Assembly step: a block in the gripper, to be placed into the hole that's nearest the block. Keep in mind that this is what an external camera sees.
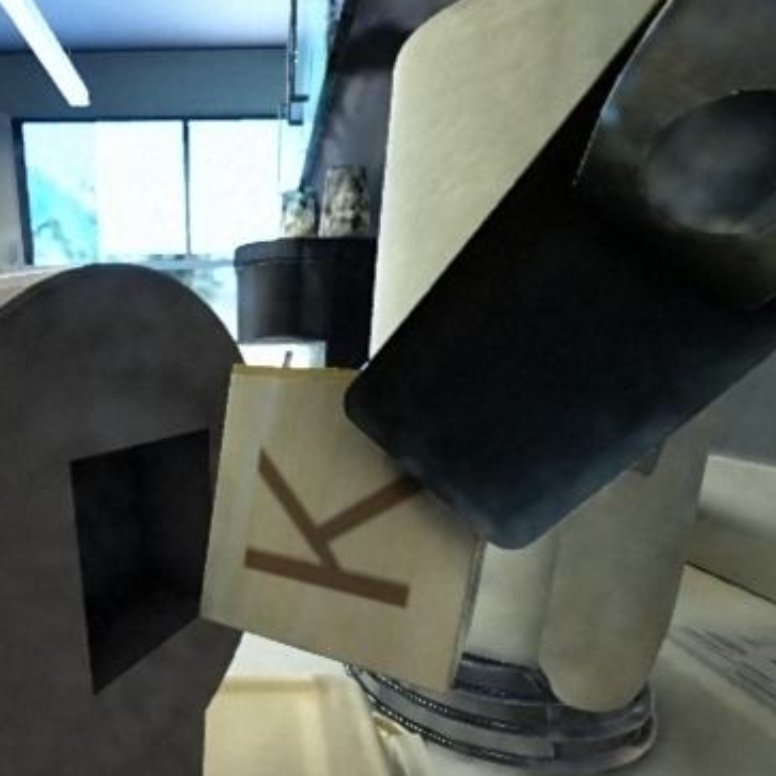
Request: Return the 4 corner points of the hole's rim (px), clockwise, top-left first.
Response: (69, 461), (209, 427), (213, 604), (93, 696)
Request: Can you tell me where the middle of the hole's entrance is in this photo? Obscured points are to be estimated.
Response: (157, 548)
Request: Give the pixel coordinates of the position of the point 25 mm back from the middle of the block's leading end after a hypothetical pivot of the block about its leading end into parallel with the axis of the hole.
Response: (450, 517)
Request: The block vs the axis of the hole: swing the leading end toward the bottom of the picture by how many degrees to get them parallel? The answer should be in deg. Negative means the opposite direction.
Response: 2
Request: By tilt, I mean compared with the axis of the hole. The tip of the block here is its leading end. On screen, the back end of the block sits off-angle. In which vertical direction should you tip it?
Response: Up
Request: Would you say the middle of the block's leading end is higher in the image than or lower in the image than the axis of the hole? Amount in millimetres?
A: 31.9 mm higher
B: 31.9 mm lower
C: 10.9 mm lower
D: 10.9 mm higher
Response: D
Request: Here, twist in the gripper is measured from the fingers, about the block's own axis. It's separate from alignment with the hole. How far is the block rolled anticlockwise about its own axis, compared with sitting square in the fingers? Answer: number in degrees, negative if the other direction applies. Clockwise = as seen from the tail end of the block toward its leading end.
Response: -10
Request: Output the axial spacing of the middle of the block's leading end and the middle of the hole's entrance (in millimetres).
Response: 16.0 mm
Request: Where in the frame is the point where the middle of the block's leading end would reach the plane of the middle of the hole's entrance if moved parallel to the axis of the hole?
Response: (174, 480)
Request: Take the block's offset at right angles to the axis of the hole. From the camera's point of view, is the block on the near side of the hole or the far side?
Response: The far side.
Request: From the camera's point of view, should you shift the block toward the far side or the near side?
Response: The near side
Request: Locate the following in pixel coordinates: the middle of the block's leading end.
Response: (265, 493)
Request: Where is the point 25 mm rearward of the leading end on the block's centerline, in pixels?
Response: (449, 525)
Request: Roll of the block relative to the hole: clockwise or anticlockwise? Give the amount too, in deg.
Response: Clockwise, 13 deg
